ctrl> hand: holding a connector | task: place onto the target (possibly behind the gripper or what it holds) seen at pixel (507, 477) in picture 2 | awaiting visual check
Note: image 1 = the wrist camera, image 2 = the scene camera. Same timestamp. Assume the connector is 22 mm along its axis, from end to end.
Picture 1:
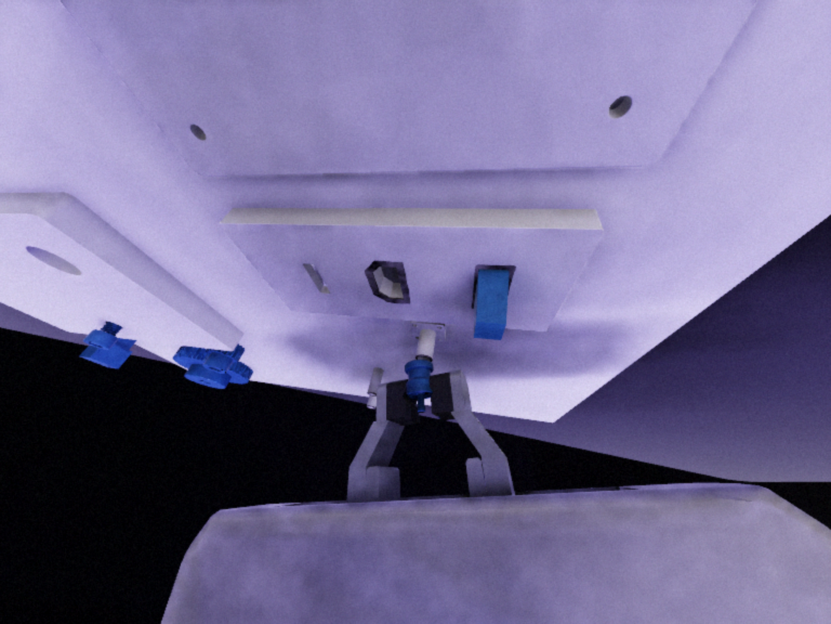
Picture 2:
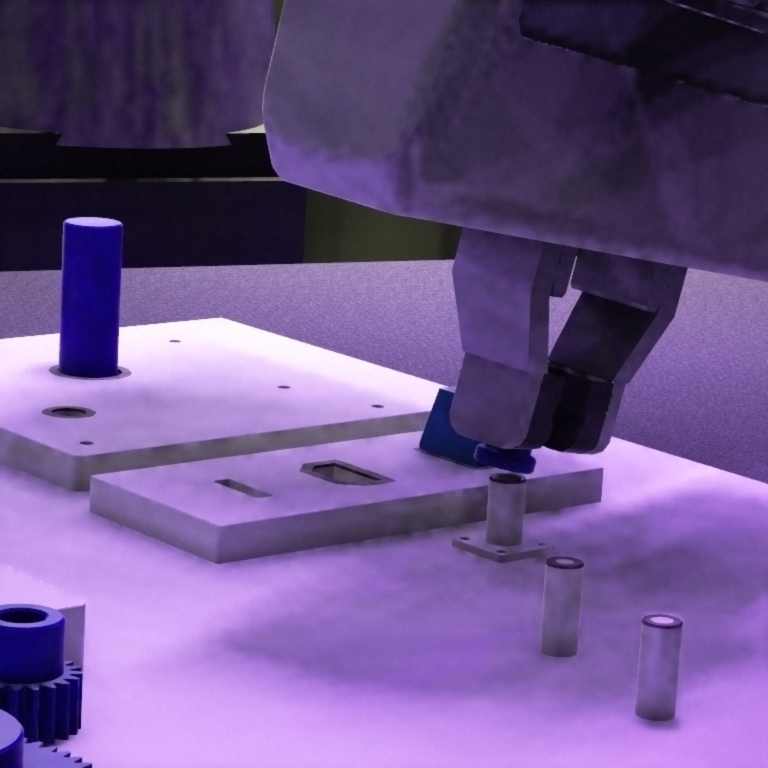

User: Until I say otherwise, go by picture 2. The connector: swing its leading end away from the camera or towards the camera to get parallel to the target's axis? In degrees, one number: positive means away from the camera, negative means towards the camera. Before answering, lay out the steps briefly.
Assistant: If it were straight, the connector would be seen about 76° from end-on
It's seen about 83° from end-on
Its tail end leans 83 - 76 = 7° away from the camera, so its leading end points towards the camera
So: 7
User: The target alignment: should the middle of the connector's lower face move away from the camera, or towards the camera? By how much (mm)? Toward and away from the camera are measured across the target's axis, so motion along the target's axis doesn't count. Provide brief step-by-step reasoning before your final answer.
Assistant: Picture 2: leading end at (503, 466), target at (507, 477)
Picture 1: leading end at (418, 364), target at (423, 359)
Let g be the gap along the axis, d the offset away from picture 2's camera, and s the offset to the right in picture 2
s ≈ -1.2 mm
In picture 2 it looks 2.4 mm out along the axis: 0.97 g + 0.24 d = 2.4
In picture 1 it looks 2.9 mm out along the axis: 0.91 g - 0.34 d + 0.23 s = 2.9
Solving: g = 2.9 mm, d = -1.6 mm
So: Away, 1.6 mm
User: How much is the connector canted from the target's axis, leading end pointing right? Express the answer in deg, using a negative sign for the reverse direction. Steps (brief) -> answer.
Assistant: Leading end at (503, 466)
10 mm back along its center line: (514, 422)
If it were straight, that would be at (506, 422)
The difference has a component of 8.2 px right
At about 4.49 px/mm, that's 8.2 / 4.49 = 1.8 mm
Its tail end leans asin(1.8 / 10) = 10° that way, so its leading end points left
So: -10
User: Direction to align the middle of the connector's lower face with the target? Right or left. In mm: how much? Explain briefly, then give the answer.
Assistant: Leading end at (503, 466), target at (507, 477)
Gap along the axis ≈ 2.9 mm
Pushed straight on, it lands at (502, 478)
Its miss has a component of 5.3 px left
Scale that way ≈ 4.47 px/mm
Offset = 5.3 / 4.47 = 1.2 mm
So: Right, 1.2 mm
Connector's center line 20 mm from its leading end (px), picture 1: (421, 407)
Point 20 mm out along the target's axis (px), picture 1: (417, 400)
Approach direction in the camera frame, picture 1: [0.16, -0.81, 0.56]
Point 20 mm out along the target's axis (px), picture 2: (513, 390)
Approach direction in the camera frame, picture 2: [-0.06, 0.98, 0.21]
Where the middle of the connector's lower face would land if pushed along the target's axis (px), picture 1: (419, 359)
